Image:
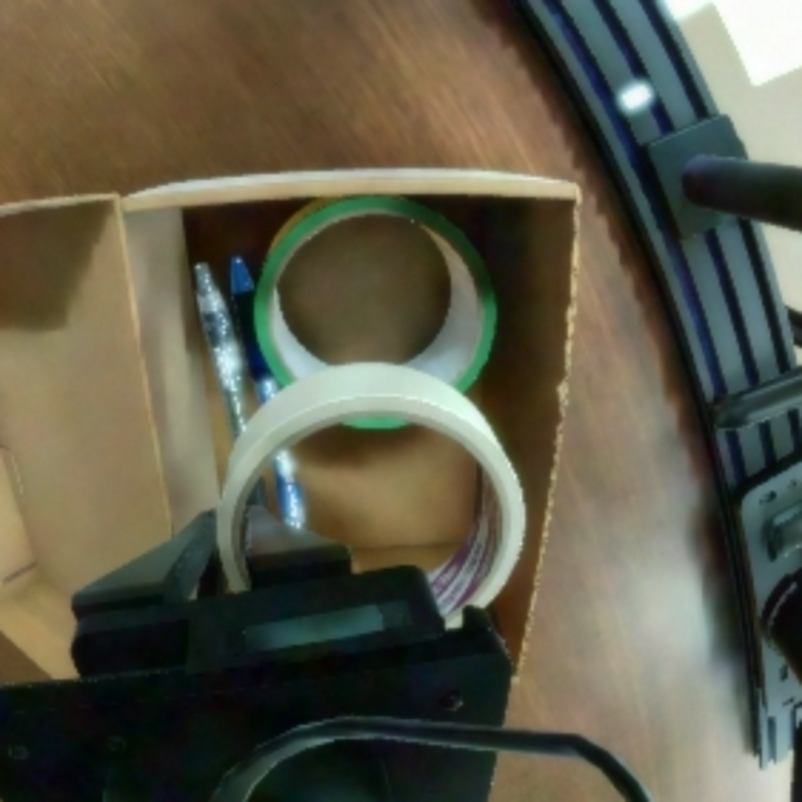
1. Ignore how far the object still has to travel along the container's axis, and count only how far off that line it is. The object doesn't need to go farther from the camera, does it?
No, it doesn't.
